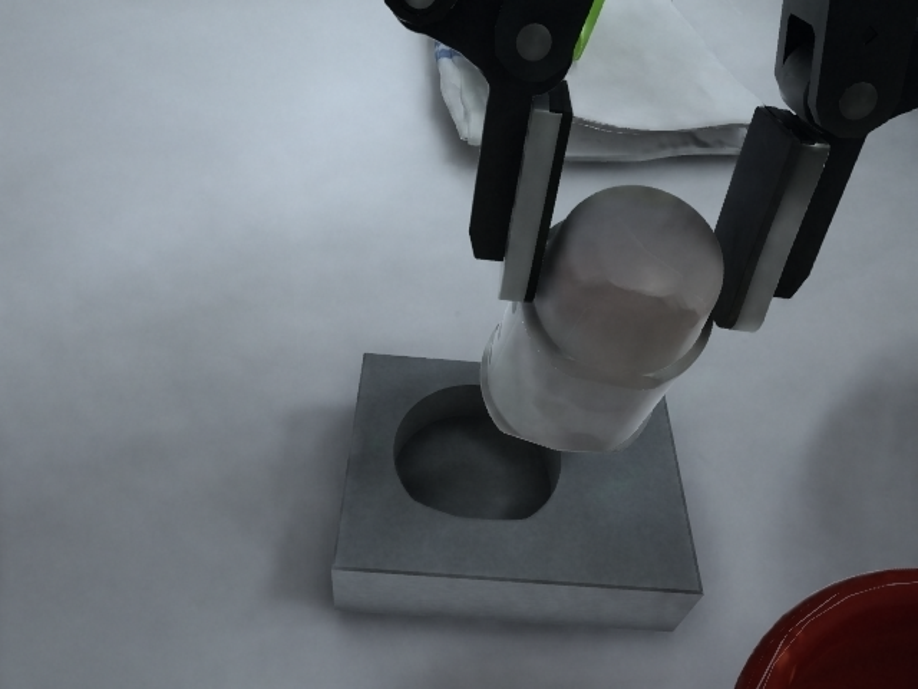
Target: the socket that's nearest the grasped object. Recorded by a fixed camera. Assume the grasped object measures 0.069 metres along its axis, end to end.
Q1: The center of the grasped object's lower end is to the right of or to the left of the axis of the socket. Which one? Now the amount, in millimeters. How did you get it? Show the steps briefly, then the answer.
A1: Leading end at (566, 379), socket at (477, 451)
Gap along the axis ≈ 22.6 mm
Pushed straight in, it lands at (549, 430)
Its miss has a component of 64.3 px to the right
Scale that way ≈ 3.67 px/mm
Offset = 64.3 / 3.67 = 17.5 mm
Answer: 17.5 mm right

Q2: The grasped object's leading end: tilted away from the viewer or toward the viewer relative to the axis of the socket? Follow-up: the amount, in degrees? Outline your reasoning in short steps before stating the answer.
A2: If it were straight, the grasped object would be seen about 41° from end-on
It's seen about 22° from end-on
Its upper end leans 41 - 22 = 19° toward the viewer, so its leading end points away from the viewer
Answer: 19° away

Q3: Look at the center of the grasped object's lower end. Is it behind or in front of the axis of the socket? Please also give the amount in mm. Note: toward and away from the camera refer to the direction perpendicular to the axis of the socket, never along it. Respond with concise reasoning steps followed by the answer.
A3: Leading end at (566, 379), socket at (477, 451)
Gap along the axis ≈ 22.6 mm
Pushed straight in, it lands at (549, 430)
Its miss has a component of 39.8 px away from the viewer
Scale that way ≈ 3.0 px/mm
Offset = 39.8 / 3.0 = 13.3 mm
Answer: 13.3 mm behind
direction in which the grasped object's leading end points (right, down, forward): [-0.08, 0.36, 0.93]
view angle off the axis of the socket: 34°
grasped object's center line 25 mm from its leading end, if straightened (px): (587, 312)
